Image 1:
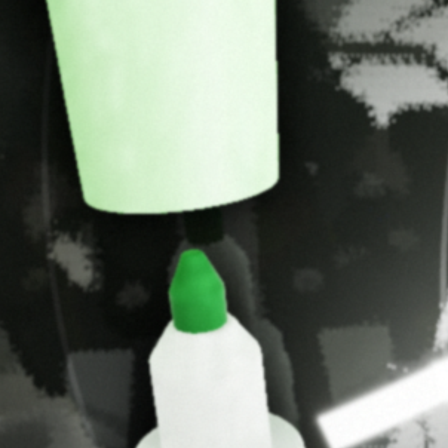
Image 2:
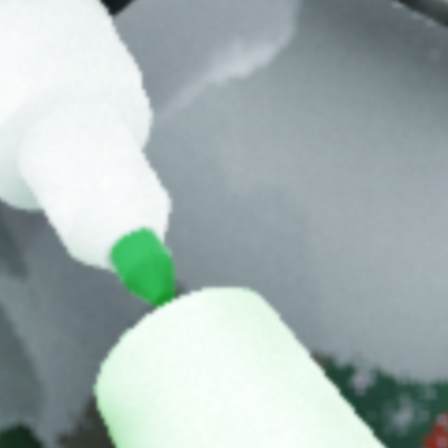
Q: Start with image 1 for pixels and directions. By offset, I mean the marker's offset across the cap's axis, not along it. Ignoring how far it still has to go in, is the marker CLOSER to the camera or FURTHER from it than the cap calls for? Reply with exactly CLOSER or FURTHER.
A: CLOSER
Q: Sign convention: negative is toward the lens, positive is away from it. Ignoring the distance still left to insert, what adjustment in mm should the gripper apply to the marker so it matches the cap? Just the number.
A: 1.6
